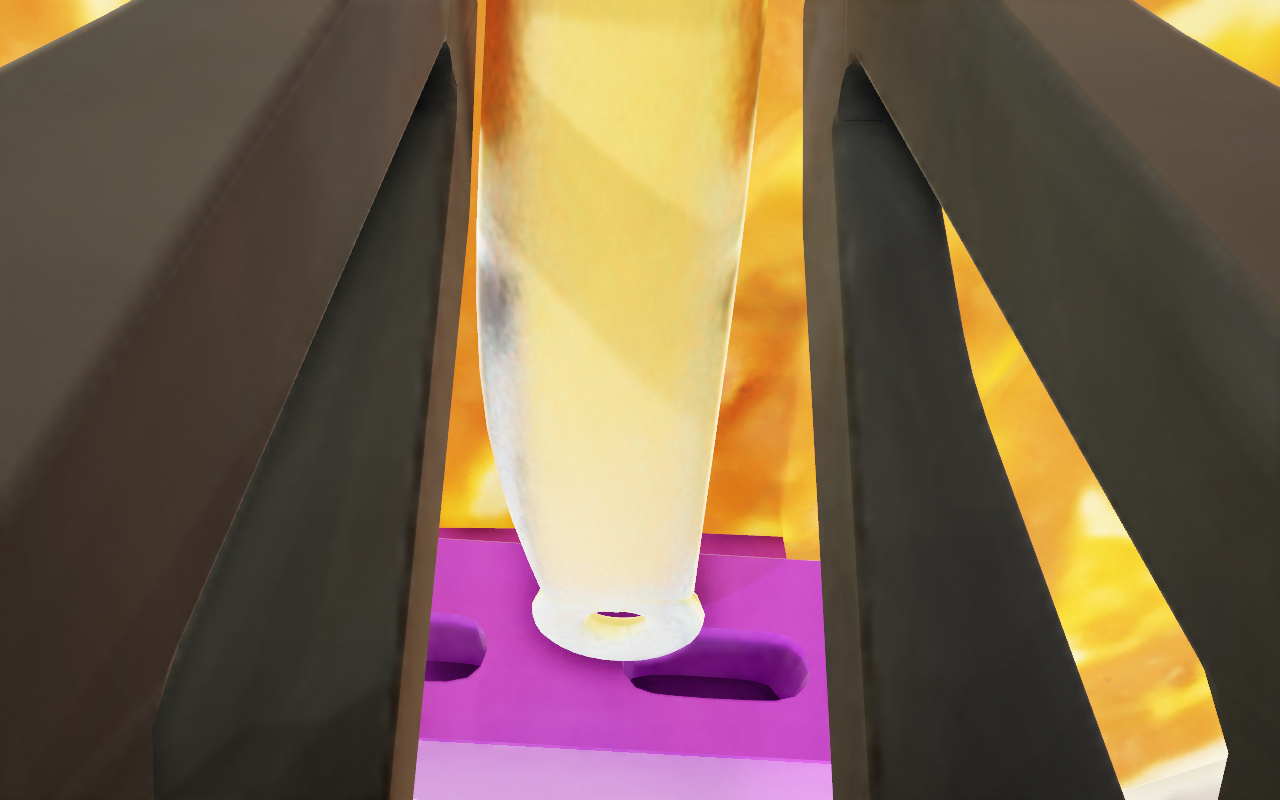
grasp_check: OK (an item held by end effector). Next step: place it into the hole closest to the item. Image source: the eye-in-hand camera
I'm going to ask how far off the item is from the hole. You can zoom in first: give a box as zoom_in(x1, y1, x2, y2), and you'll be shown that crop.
zoom_in(270, 220, 850, 800)
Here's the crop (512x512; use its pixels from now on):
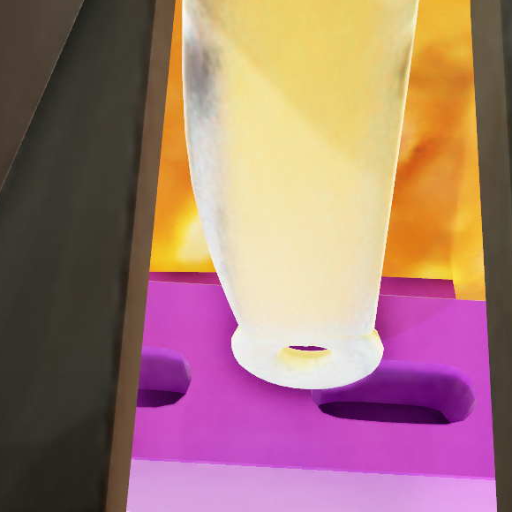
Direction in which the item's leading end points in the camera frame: [-0.02, 0.63, 0.77]
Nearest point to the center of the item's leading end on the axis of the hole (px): x=395, y=384
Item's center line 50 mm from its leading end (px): x=310, y=182
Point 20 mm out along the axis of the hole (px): x=407, y=348
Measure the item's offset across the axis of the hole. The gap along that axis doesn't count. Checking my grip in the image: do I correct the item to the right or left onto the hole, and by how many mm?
Right, 13.6 mm
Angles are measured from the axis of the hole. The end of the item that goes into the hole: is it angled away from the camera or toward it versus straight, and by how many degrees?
Toward the camera, 8.0°
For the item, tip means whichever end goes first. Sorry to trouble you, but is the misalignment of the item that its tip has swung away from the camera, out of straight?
No
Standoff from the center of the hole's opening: 3.2 mm
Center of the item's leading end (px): x=306, y=380
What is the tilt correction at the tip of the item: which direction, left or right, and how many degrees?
Left, 2.4°
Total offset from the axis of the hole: 13.8 mm
